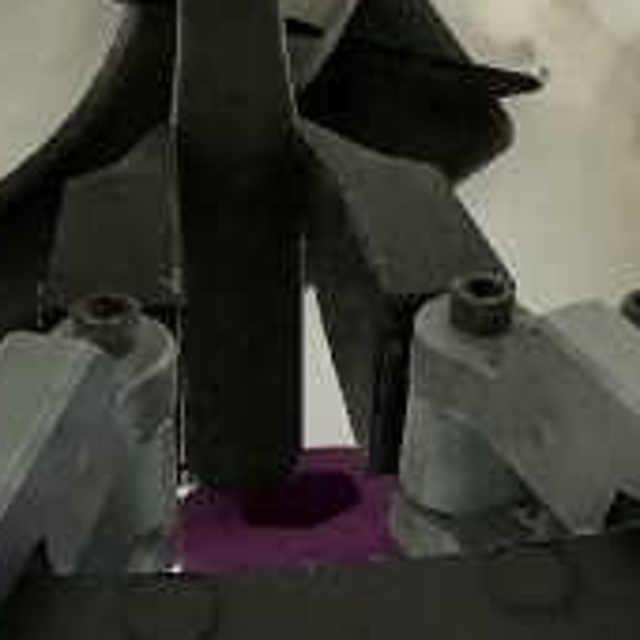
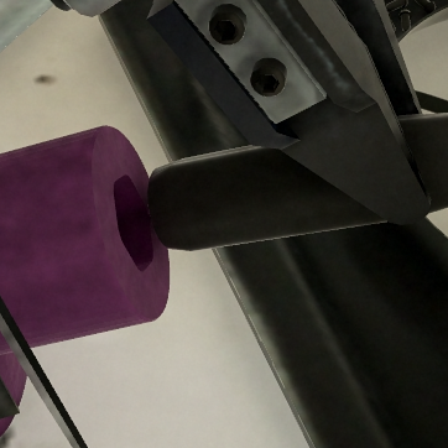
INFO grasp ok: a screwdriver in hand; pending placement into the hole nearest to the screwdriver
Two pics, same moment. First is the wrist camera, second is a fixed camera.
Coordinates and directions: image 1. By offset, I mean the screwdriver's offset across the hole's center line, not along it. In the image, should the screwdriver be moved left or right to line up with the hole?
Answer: Right
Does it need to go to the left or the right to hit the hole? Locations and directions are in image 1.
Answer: right
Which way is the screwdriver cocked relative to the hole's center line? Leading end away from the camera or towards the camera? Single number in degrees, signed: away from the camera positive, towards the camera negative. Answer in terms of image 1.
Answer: 1
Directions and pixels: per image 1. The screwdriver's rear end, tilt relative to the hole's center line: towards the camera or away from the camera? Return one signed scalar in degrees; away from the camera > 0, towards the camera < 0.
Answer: -1
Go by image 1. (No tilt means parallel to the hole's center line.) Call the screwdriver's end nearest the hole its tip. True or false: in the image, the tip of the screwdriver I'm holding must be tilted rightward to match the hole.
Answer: True
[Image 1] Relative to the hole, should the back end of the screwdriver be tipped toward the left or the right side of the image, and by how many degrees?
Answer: Toward the left side, 8 degrees
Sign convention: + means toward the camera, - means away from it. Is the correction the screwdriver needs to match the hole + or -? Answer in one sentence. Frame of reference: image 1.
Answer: The correction is +.
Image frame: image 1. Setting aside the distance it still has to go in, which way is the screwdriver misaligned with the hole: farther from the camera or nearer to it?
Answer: Farther
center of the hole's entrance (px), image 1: (298,498)
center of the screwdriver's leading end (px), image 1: (241,480)
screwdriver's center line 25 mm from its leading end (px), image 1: (238,321)
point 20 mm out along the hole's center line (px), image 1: (279,373)
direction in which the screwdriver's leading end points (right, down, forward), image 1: [0.03, 1.00, 0.06]
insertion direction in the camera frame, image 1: [0.17, 0.98, 0.04]
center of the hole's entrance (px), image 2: (134,222)
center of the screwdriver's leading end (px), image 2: (159,209)
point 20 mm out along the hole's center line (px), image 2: (234,197)
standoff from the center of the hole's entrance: 2.9 mm
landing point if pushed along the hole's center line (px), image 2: (145,212)
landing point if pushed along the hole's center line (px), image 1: (244,497)
